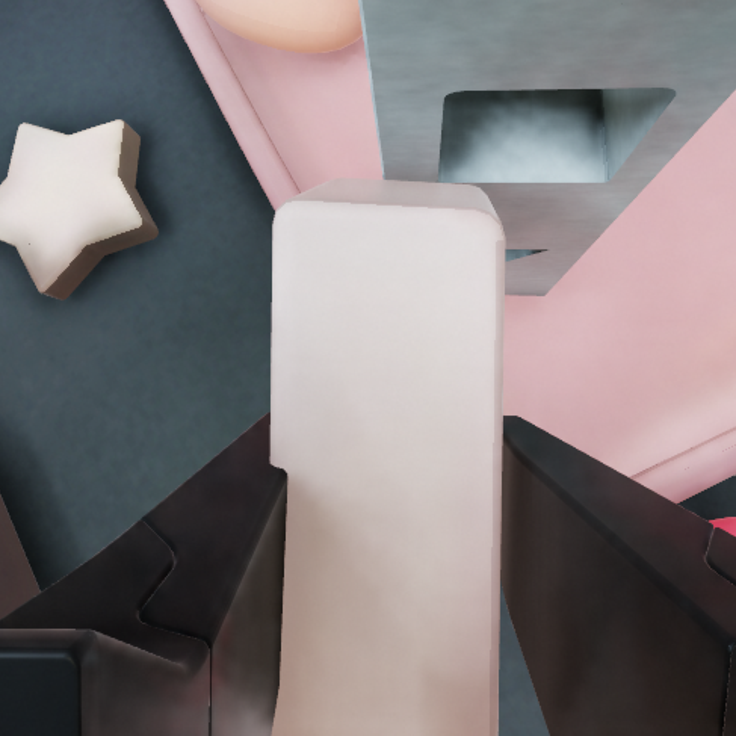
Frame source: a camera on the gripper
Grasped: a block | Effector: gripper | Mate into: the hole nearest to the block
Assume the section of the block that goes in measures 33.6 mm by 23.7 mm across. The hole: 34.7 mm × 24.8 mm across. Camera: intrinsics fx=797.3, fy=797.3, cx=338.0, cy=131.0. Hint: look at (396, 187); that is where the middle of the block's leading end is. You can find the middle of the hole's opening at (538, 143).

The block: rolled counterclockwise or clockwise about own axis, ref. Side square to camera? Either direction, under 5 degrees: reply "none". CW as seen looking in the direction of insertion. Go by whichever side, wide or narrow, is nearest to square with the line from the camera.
none

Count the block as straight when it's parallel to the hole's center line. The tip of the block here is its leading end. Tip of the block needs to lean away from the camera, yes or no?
Yes

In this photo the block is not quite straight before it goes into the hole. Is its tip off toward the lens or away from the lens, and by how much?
Toward the lens, 22°

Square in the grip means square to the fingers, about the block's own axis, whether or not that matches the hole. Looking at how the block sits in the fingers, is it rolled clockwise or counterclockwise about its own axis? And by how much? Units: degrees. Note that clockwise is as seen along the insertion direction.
counterclockwise, 10 degrees

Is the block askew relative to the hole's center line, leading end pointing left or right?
right

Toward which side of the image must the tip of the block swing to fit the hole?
Left

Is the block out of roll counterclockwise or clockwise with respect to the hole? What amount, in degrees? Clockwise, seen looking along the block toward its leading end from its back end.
counterclockwise, 2 degrees

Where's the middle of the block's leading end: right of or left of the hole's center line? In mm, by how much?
left, 17.4 mm

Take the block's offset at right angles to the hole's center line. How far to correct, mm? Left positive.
-17.4 mm

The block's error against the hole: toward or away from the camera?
Toward

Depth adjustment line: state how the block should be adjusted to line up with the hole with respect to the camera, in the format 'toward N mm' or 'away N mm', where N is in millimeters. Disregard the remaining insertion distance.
away 7.3 mm
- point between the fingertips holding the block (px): (374, 455)
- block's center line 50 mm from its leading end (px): (386, 604)
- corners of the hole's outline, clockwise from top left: (444, 89), (681, 87), (608, 183), (437, 182)
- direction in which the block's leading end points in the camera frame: [0.02, -1.00, -0.02]
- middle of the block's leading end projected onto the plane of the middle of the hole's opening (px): (396, 126)
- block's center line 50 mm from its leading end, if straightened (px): (391, 685)
